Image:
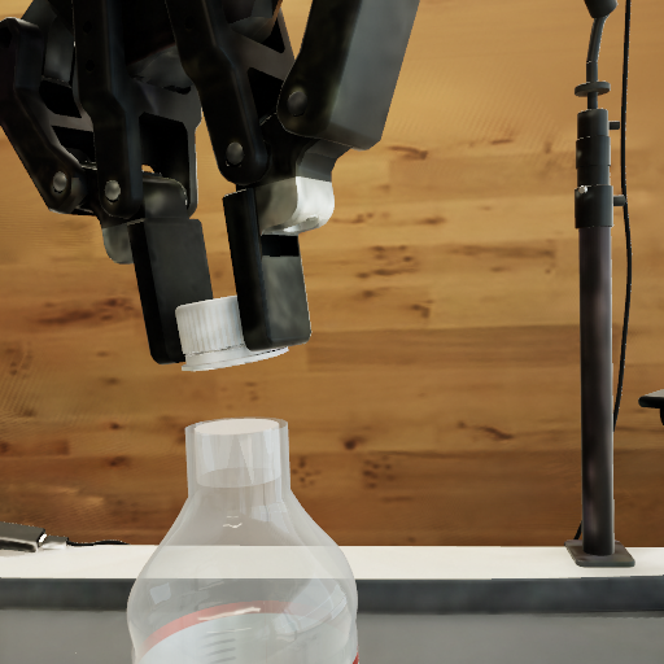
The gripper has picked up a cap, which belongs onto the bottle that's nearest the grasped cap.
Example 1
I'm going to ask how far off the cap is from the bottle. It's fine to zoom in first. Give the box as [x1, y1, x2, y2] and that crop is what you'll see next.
[120, 250, 360, 490]
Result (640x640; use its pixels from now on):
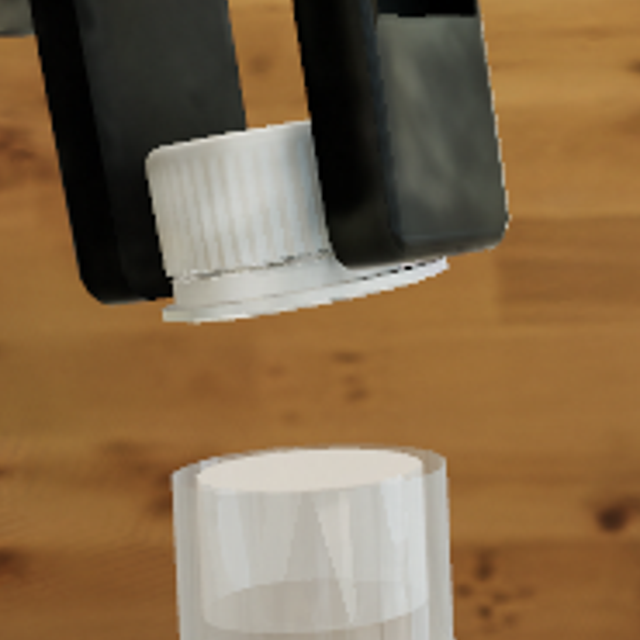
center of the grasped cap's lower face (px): (308, 297)
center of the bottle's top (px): (310, 468)
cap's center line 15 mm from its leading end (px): (279, 143)
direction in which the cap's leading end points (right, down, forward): [0.17, 0.98, 0.05]
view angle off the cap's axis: 86°
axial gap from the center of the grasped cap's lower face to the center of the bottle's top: 17 mm
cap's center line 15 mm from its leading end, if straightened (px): (300, 141)
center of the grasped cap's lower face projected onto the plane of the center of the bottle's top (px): (316, 478)

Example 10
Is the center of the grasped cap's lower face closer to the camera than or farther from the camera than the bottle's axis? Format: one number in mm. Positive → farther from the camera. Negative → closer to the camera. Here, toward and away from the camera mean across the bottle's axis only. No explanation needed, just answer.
-5

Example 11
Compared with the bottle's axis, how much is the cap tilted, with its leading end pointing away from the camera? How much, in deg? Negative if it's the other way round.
-1

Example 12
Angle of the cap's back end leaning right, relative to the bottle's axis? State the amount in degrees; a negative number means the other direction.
-8
